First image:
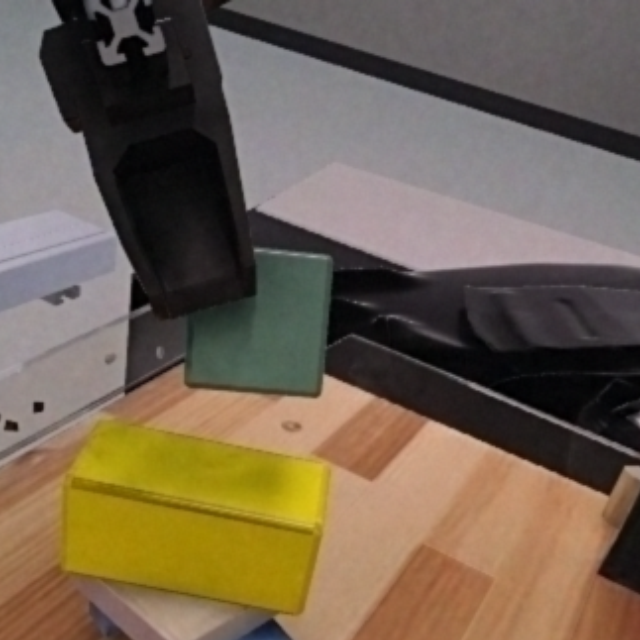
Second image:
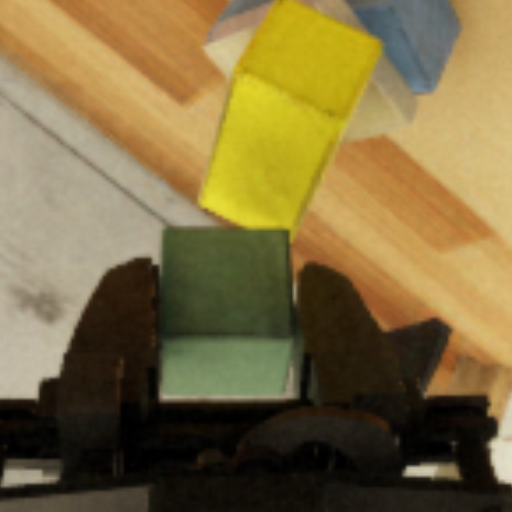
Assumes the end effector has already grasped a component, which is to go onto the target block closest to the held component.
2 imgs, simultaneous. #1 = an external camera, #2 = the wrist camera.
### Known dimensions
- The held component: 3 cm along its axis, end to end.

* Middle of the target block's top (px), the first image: (206, 469)
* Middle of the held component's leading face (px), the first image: (250, 388)
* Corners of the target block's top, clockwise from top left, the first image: (99, 414), (331, 462), (323, 529), (61, 477)
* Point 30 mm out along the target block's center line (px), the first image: (221, 359)
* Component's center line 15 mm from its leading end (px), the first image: (255, 320)
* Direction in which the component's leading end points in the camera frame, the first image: [-0.09, 0.98, 0.17]
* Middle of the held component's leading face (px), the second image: (223, 260)
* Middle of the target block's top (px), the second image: (262, 170)
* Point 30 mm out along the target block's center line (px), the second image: (211, 264)
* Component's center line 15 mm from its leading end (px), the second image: (224, 313)
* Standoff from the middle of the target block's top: 23.6 mm
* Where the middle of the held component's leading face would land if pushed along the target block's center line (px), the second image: (261, 187)
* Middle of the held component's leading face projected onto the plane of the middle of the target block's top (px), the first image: (237, 472)
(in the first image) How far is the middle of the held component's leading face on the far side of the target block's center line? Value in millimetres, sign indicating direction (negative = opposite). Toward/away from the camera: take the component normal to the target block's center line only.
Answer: 0.7
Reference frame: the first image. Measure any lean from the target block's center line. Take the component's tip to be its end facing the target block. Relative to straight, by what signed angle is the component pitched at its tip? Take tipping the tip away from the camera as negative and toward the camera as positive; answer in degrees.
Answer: +25.1°
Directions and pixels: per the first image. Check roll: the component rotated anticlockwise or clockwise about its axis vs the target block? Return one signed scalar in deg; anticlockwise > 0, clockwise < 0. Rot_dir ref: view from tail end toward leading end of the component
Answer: 8.3
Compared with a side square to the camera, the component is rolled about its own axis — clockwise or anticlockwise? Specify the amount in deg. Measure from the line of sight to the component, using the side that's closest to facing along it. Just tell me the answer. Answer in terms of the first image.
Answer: 2.7 degrees anticlockwise
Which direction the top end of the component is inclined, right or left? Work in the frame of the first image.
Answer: It is inclined to the left.
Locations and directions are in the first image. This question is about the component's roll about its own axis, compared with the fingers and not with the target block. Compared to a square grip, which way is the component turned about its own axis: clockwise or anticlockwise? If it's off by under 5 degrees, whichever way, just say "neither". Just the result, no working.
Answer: neither
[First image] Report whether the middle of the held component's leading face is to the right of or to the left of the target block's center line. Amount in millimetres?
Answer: 7.4 mm right
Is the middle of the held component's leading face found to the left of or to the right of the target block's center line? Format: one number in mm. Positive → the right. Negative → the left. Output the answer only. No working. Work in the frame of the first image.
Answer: 7.4
